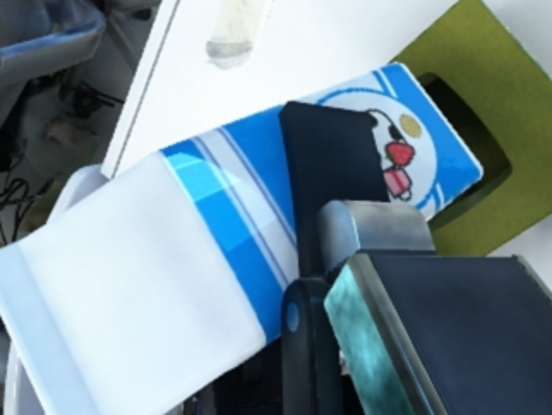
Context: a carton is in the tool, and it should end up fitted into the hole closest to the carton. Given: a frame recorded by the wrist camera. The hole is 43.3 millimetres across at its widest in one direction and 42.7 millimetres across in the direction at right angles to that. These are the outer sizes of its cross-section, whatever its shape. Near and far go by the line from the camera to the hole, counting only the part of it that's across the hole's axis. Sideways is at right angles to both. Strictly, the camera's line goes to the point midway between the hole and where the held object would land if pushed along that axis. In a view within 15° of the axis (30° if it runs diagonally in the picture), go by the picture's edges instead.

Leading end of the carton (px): [405, 145]
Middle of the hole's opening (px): [423, 155]
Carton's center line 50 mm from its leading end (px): [280, 216]
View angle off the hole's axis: 16.0 degrees
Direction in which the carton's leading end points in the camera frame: [0.69, -0.29, 0.66]
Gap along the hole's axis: 12.7 mm
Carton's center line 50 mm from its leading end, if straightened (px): [342, 177]
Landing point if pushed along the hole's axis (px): [415, 140]
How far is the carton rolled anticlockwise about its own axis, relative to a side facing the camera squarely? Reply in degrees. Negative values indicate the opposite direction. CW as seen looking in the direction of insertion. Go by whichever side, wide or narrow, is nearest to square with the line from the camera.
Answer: +8.0
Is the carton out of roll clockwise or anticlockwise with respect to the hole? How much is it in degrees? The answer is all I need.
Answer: Clockwise, 0.5 degrees
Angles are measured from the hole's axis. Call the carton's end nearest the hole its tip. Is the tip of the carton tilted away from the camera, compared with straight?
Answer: No
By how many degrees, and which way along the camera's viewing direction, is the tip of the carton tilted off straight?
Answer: 25.2° toward the camera
